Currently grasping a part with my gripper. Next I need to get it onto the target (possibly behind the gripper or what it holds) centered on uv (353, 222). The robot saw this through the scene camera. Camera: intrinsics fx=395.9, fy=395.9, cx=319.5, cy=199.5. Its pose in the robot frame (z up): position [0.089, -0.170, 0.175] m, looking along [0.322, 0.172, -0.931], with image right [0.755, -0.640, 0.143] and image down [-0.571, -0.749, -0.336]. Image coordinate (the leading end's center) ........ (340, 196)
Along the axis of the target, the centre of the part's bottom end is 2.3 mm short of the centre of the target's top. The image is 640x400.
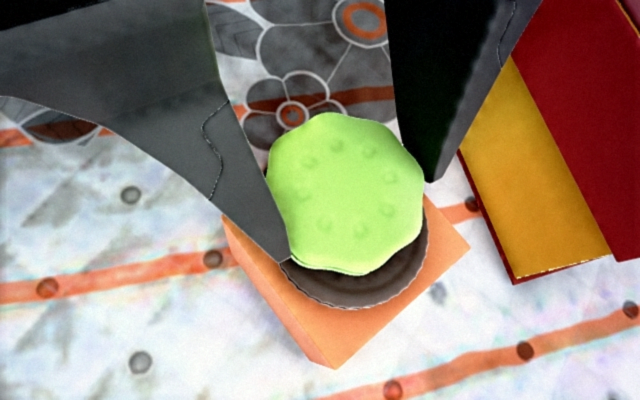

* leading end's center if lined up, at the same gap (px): (354, 220)

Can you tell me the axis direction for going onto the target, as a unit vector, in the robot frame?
[0.00, 0.00, -1.00]
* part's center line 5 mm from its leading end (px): (343, 190)

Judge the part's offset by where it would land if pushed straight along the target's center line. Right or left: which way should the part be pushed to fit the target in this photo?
It should be pushed to the right.

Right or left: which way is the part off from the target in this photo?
It's off to the left.

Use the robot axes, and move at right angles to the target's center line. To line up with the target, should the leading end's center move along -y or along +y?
-y
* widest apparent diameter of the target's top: 161 px
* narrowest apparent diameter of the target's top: 149 px
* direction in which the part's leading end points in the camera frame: [-0.16, 0.32, 0.94]
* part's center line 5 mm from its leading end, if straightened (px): (343, 190)
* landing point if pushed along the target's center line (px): (338, 199)

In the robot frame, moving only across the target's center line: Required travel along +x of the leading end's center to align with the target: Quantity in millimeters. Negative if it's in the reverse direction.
-1

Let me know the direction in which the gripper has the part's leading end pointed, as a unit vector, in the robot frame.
[0.00, 0.02, -1.00]

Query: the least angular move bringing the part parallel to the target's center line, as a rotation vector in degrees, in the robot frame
[-1, 0, 0]

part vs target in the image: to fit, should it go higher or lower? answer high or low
low

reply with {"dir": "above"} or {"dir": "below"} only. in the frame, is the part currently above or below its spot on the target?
{"dir": "above"}
